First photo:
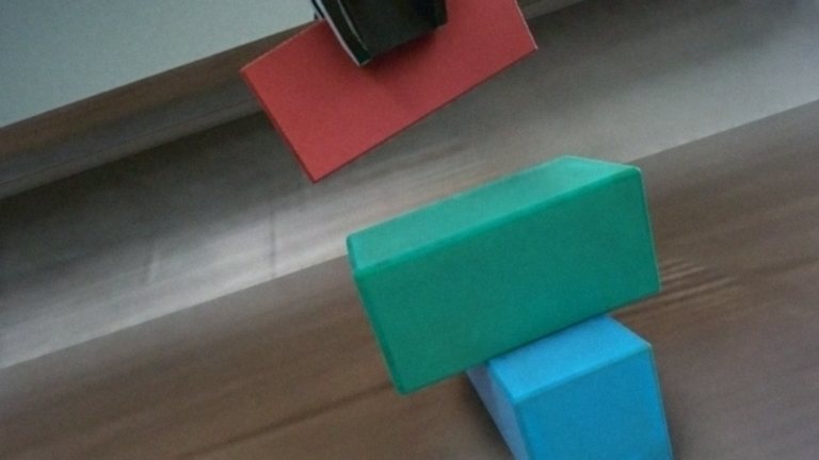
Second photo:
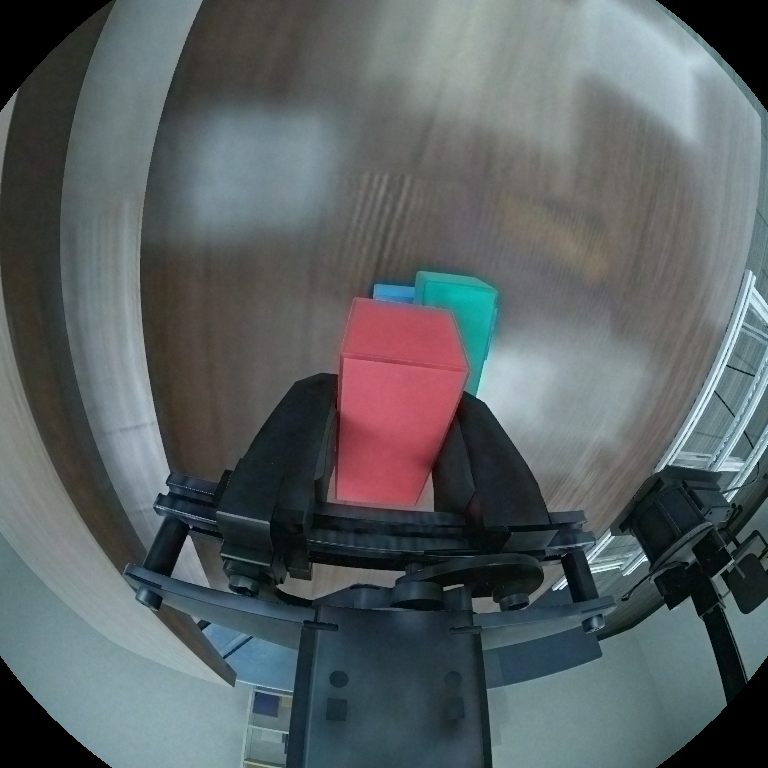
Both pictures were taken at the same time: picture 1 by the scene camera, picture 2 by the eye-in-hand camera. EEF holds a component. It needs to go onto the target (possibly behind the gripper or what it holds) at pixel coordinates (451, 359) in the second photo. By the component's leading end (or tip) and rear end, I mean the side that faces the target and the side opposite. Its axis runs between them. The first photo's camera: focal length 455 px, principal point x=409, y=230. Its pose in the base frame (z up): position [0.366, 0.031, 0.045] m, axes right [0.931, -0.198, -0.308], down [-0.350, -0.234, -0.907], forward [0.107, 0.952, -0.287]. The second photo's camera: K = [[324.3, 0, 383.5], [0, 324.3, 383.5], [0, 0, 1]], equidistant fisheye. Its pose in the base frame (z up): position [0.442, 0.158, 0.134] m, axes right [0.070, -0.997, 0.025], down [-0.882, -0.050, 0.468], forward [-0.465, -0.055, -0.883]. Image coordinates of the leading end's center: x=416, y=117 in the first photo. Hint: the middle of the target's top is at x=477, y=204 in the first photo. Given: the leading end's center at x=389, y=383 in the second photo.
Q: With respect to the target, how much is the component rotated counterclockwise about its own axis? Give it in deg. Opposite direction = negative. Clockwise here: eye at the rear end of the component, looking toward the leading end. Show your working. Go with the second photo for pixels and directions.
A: Across its leading end, its midline runs from x=346, y=378 to x=430, y=388
Matched to the target, that would run from x=346, y=380 to x=431, y=387
So it's rolled about 3° clockwise
So: -3

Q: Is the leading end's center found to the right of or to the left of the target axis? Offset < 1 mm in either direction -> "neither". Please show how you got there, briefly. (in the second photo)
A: Leading end at x=389, y=383, target at x=451, y=359
Gap along the axis ≈ 20.2 mm
Pushed straight on, it lands at x=387, y=359
Its miss has a component of 62.1 px left
Scale that way ≈ 2.52 px/mm
Offset = 62.1 / 2.52 = 24.6 mm
So: Left

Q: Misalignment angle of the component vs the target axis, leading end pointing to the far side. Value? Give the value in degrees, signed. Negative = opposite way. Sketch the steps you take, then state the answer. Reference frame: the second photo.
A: If it were straight, the component would be seen about 28° from end-on
It's seen about 39° from end-on
Its rear end leans 39 - 28 = 11° to the far side, so its leading end points to the near side
So: -11

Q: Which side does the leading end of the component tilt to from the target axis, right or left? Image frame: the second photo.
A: Right
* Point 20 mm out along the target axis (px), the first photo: x=451, y=115
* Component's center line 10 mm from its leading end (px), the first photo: x=397, y=82
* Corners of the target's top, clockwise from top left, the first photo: x=342, y=235, x=567, y=153, x=645, y=164, x=350, y=275
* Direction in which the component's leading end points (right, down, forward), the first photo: [0.50, 0.82, 0.27]
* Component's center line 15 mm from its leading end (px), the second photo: x=388, y=415
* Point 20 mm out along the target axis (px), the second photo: x=463, y=382
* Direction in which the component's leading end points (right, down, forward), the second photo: [0.03, -0.64, 0.77]
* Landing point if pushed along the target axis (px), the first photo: x=438, y=189
